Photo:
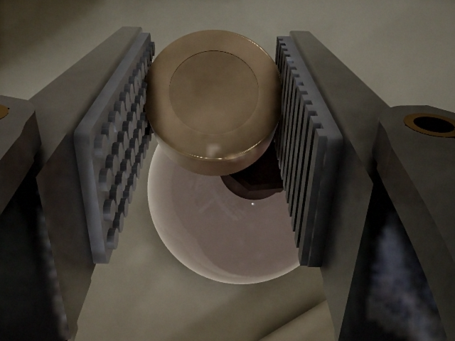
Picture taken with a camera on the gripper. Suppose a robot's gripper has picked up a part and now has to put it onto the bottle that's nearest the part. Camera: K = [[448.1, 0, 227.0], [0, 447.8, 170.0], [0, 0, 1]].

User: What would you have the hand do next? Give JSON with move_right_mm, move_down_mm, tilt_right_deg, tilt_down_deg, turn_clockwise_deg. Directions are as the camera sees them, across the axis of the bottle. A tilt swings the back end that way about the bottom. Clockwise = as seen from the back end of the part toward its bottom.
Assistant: {"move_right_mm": 12.1, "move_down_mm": 5.3, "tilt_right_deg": 0, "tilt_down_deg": 4, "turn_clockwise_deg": 0}

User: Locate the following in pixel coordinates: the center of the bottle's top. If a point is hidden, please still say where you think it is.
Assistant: (262, 145)

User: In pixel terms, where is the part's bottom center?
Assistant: (214, 116)

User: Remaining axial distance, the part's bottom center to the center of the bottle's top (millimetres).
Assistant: Hard to tell when looking along the axis: roughly 4 to 16 mm. A side view would help.

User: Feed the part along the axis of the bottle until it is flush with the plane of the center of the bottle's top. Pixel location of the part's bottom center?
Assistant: (214, 124)

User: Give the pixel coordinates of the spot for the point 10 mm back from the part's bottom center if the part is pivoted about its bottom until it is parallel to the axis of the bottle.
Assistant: (214, 103)
